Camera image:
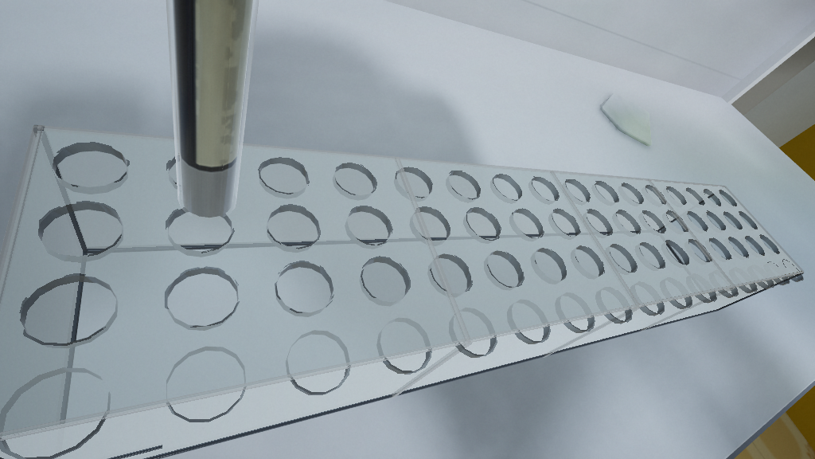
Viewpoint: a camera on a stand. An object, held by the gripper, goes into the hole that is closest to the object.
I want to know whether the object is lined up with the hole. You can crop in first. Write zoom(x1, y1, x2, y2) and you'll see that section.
zoom(20, 70, 310, 360)
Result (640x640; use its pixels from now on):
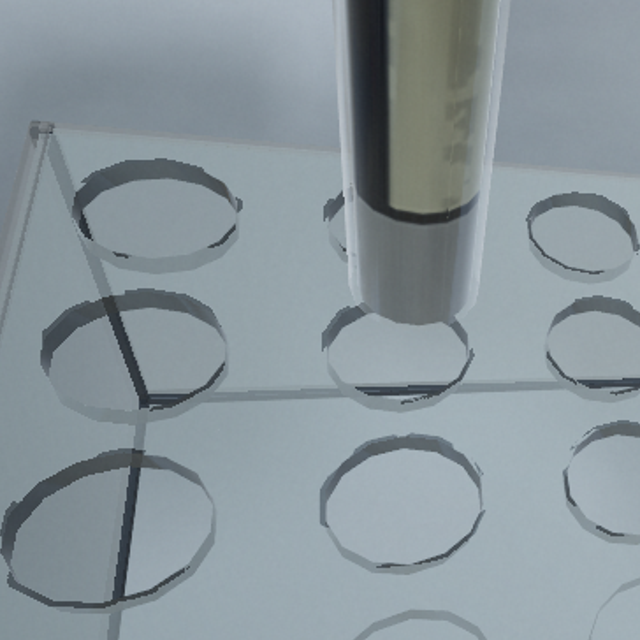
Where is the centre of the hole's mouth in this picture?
[400, 346]
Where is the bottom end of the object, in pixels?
[416, 285]
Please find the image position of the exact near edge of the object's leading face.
[415, 331]
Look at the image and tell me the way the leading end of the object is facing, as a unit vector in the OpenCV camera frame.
[-0.39, 0.58, 0.72]
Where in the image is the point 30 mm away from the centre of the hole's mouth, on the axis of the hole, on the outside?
[400, 87]
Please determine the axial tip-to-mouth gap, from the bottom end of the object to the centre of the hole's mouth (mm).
10.6 mm
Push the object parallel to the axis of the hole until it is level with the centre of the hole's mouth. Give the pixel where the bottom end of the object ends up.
[414, 357]
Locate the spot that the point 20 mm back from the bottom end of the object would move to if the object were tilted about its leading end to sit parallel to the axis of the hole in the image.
[420, 95]
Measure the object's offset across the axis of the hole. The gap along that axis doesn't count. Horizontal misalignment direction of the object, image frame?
right
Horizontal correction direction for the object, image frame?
left
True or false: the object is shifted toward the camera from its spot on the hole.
True
